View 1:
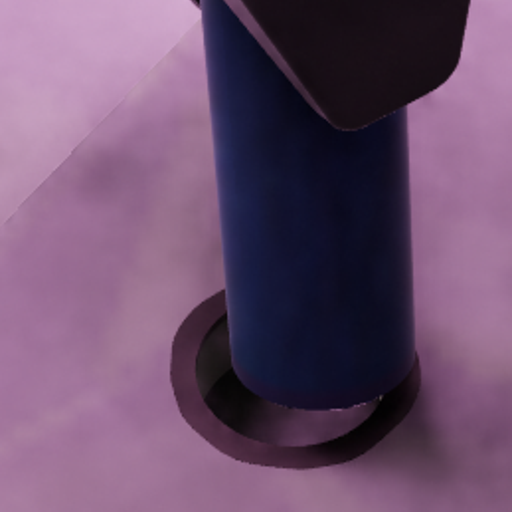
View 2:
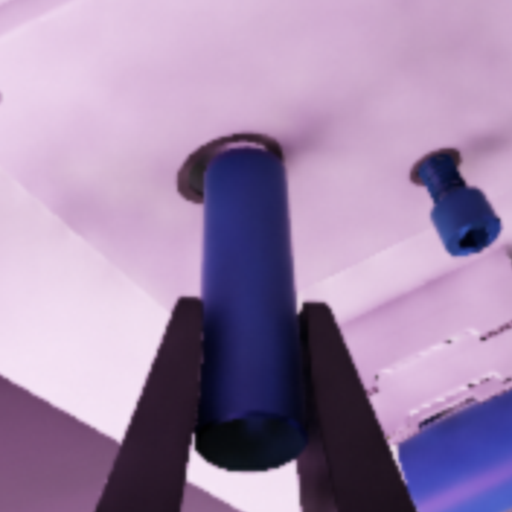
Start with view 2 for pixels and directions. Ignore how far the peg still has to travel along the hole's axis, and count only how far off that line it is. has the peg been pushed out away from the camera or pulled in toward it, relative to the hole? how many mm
pulled in toward the camera, 1 mm
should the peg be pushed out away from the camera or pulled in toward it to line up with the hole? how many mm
pushed out away from the camera, 1 mm
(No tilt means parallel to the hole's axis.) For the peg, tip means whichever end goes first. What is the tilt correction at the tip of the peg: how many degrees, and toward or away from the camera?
8° toward the camera
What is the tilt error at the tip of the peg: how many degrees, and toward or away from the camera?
8° away from the camera
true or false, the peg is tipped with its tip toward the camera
false
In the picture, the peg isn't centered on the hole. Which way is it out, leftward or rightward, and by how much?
Rightward, 3 mm
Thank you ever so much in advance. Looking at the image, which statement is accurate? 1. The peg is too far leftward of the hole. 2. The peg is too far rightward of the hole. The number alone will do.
2
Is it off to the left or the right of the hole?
right
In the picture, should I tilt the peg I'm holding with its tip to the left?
Yes
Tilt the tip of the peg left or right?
Left
